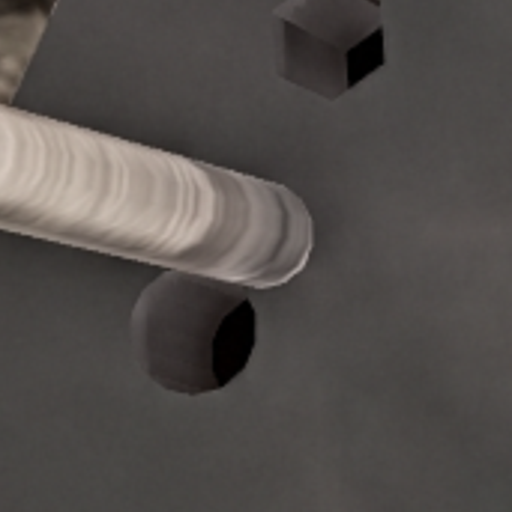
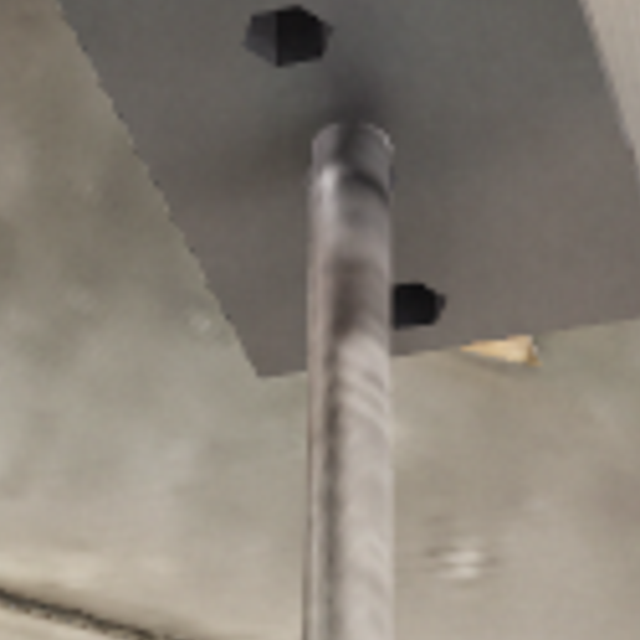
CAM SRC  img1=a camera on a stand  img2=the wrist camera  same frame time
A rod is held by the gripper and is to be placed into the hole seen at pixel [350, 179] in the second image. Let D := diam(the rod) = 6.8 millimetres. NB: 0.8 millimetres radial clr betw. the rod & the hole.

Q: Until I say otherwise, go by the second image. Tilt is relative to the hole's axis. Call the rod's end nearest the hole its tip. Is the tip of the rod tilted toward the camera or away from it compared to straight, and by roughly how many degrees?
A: Toward the camera, 3°
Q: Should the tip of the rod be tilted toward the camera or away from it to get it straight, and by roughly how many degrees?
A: Away from the camera, 3°
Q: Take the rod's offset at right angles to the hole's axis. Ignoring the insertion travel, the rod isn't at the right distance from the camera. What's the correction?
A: Move it farther from the camera.
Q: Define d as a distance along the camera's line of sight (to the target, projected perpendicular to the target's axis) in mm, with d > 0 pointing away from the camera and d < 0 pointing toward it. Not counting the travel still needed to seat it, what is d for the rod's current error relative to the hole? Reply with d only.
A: -7.6
